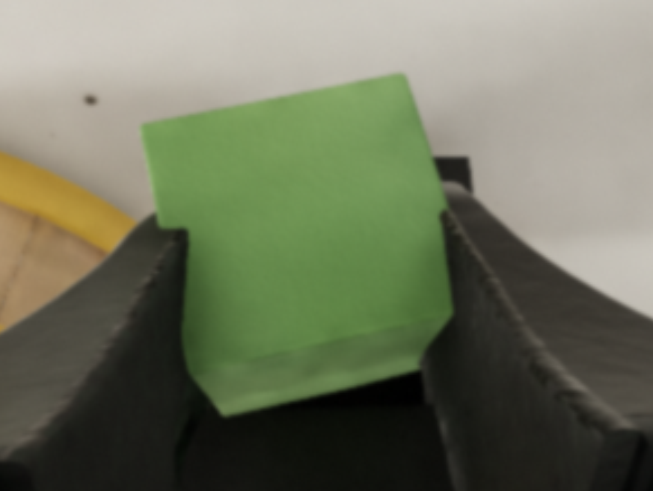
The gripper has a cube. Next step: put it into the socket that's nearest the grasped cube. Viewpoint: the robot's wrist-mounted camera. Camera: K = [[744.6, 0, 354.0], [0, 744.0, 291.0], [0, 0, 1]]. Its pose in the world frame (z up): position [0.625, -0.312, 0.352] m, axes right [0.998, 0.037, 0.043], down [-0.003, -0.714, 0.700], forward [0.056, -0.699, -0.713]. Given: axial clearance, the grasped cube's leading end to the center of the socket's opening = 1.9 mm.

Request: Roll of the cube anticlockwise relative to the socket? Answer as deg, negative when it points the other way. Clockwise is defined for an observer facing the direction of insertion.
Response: 13
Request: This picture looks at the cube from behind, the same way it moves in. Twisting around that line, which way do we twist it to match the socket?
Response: Clockwise.
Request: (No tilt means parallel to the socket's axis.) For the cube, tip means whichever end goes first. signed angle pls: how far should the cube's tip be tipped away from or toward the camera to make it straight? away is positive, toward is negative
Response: -6°
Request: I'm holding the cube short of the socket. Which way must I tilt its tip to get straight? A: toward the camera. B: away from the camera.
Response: A
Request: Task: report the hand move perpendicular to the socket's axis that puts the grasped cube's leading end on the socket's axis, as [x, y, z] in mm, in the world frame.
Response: [1.8, -0.1, 0.2]
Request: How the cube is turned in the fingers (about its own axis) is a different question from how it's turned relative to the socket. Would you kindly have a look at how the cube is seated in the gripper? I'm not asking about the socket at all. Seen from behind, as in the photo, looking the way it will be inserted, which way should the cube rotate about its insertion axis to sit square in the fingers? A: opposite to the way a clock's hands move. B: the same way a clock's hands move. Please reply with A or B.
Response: B
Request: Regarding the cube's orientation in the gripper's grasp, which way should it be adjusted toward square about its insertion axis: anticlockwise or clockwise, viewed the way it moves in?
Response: Clockwise
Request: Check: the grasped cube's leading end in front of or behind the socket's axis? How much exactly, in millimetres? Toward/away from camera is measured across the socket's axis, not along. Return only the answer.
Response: behind, 0.2 mm
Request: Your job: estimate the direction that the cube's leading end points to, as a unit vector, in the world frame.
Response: [0.01, -0.88, -0.47]
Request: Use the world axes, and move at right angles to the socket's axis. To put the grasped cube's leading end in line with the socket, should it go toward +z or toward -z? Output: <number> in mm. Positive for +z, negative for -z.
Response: 0.2
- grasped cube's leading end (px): (305, 294)
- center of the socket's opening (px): (316, 299)
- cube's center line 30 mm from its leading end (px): (299, 223)
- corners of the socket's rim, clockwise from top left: (205, 204), (421, 201), (439, 404), (197, 411)
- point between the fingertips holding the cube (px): (316, 259)
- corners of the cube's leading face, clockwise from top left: (180, 224), (380, 179), (436, 366), (222, 421)
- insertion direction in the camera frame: [-0.05, 0.39, 0.92]
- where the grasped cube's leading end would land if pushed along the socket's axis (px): (305, 298)
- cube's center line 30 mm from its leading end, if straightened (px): (303, 203)
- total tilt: 6 deg
